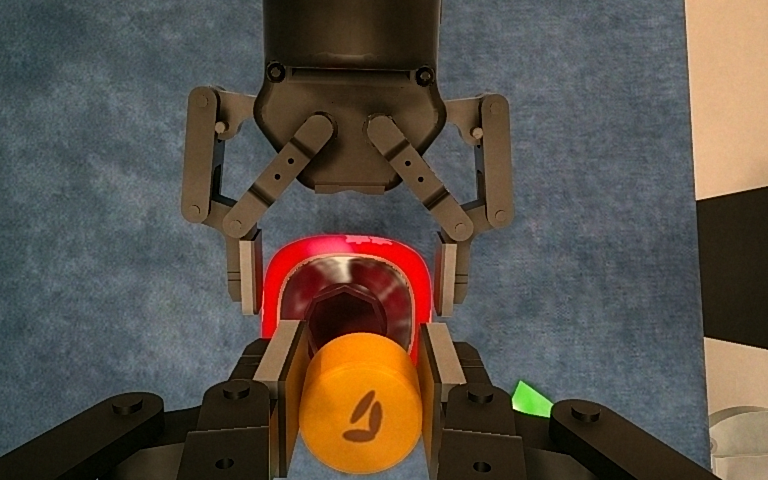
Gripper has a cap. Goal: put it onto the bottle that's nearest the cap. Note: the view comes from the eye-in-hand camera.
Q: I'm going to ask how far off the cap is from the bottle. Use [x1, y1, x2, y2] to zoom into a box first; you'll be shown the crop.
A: [180, 150, 510, 480]
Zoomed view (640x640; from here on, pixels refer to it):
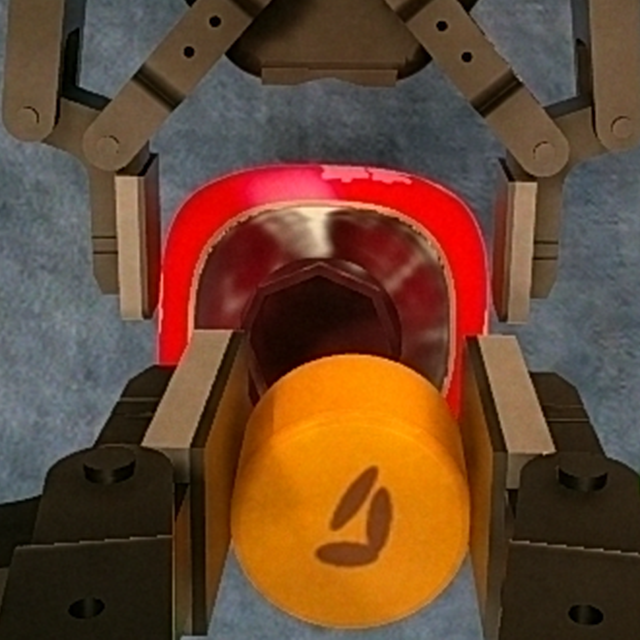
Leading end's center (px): [352, 456]
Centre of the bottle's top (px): [317, 350]
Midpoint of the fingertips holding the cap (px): [353, 420]
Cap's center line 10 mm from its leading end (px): [351, 494]
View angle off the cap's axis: 28°
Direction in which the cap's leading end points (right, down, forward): [-0.03, -0.24, 0.97]
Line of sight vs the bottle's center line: 6°
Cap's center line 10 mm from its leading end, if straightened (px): [353, 471]
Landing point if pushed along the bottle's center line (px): [352, 440]

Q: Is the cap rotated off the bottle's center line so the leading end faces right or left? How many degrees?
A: Right, 1°

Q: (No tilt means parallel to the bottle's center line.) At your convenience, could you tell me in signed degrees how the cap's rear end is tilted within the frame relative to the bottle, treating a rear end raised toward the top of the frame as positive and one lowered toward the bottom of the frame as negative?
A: -17°

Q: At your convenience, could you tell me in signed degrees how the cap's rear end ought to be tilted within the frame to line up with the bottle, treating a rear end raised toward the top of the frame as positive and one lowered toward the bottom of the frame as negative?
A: +17°

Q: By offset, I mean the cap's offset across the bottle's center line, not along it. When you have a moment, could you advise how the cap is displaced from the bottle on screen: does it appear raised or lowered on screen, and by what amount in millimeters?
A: Lowered, 13 mm

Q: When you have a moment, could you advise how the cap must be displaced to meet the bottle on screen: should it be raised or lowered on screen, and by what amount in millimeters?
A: Raised, 13 mm
